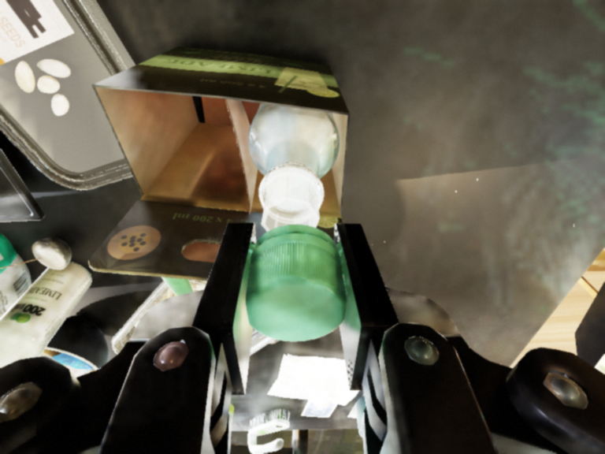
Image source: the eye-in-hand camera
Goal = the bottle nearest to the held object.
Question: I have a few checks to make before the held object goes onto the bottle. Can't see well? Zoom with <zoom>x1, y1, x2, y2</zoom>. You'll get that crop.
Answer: <zoom>190, 110, 440, 360</zoom>
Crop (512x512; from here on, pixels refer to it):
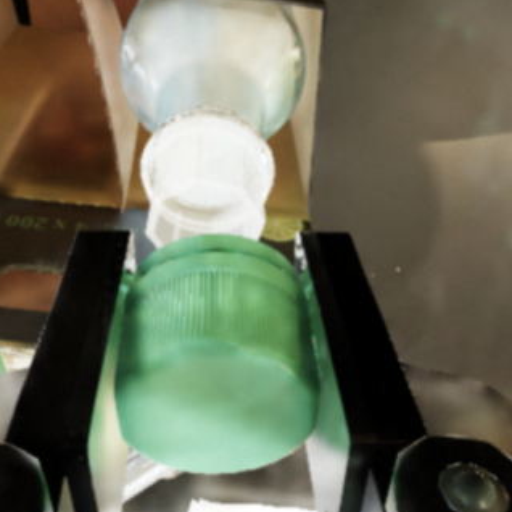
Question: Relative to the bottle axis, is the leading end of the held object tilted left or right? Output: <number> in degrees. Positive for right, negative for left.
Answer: -1.4
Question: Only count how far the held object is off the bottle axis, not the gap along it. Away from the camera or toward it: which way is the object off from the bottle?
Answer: toward
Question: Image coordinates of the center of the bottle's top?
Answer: (204, 227)
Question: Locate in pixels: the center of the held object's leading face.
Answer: (215, 302)
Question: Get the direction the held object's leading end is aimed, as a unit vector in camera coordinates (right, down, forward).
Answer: [-0.03, -0.62, 0.79]
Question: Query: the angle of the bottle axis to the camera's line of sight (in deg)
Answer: 37.2°
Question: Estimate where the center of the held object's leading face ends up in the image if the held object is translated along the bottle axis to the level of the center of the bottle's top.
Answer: (217, 209)
